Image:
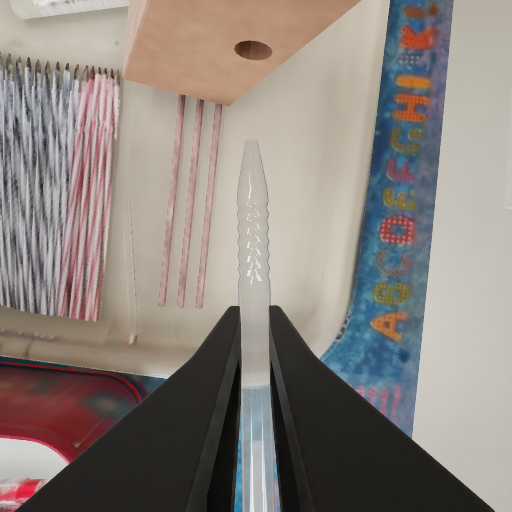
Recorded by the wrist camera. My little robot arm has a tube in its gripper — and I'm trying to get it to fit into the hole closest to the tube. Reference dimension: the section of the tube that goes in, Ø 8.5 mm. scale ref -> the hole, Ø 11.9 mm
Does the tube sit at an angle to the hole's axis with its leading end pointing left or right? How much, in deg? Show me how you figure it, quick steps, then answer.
Leading end at (251, 140)
50 mm back along its center line: (254, 309)
If it were straight, that would be at (235, 308)
The difference has a component of 19.6 px right
At about 3.37 px/mm, that's 19.6 / 3.37 = 5.8 mm
Its tail end leans asin(5.8 / 50) = 7° that way, so its leading end points left
Final answer: left, 7°
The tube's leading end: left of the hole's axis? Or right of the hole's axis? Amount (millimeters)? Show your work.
Leading end at (251, 140), hole at (253, 50)
Gap along the axis ≈ 28.4 mm
Pushed straight in, it lands at (260, 44)
Its miss has a component of 6.9 px right
Scale that way ≈ 3.33 px/mm
Offset = 6.9 / 3.33 = 2.1 mm
Final answer: right, 2.1 mm
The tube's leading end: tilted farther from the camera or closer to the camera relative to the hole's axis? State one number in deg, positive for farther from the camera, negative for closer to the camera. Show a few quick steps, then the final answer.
If it were straight, the tube would be seen about 75° from end-on
It's seen about 74° from end-on
Its tail end leans 75 - 74 = 1° closer to the camera, so its leading end points farther from the camera
Final answer: 1
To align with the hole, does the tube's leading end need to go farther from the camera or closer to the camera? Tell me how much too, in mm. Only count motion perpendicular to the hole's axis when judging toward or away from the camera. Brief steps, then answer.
Leading end at (251, 140), hole at (253, 50)
Gap along the axis ≈ 28.4 mm
Pushed straight in, it lands at (260, 44)
Its miss has a component of 6.9 px closer to the camera
Scale that way ≈ 1.69 px/mm
Offset = 6.9 / 1.69 = 4.1 mm
Final answer: farther, 4.1 mm
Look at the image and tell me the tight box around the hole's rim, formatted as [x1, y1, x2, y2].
[234, 40, 272, 60]
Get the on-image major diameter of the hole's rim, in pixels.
38 px
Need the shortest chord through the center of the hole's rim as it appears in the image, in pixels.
19 px
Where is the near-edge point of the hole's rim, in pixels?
(254, 40)
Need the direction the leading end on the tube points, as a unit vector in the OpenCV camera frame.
[-0.02, -1.00, 0.00]
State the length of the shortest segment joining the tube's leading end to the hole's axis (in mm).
4.6 mm
